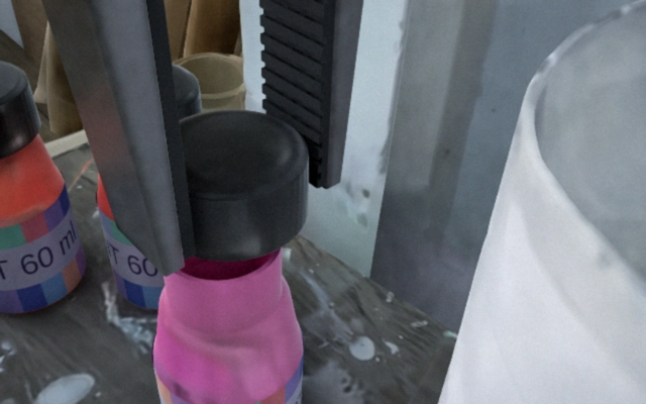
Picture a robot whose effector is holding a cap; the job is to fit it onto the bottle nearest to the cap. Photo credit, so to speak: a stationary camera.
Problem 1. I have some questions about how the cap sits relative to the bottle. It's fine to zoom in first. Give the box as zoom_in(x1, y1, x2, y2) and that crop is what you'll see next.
zoom_in(70, 120, 320, 370)
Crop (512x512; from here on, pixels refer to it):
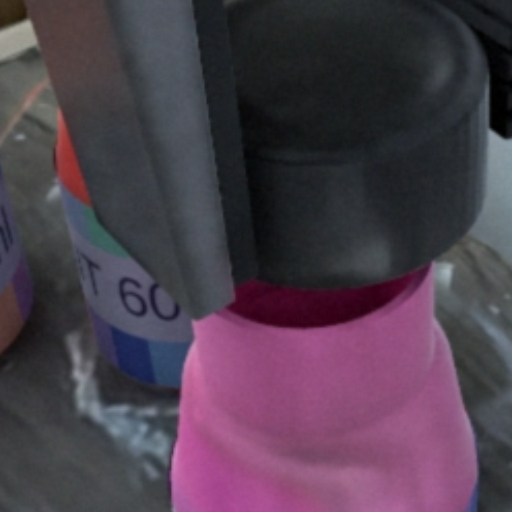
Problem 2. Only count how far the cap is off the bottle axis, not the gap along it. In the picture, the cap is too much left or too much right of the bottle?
Too much right
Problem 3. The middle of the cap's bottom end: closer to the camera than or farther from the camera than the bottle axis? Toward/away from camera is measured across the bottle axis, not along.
Farther
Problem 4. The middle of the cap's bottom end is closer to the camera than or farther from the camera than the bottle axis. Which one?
Farther
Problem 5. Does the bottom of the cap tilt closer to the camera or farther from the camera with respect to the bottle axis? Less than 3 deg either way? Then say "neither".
neither
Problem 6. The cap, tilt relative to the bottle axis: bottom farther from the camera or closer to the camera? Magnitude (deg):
Closer, 0.9 deg
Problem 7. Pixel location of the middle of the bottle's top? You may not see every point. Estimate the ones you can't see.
(310,245)
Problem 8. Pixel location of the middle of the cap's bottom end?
(333,183)
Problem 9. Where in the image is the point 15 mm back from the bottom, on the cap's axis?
(325,75)
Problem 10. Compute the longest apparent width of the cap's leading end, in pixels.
313 px
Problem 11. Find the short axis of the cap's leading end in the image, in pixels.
198 px
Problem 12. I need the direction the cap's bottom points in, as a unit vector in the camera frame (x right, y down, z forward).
[-0.04, 0.78, 0.62]
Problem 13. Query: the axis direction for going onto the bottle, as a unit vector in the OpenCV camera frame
[-0.05, 0.77, 0.63]
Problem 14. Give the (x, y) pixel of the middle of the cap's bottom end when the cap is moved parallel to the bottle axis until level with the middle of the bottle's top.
(334,206)
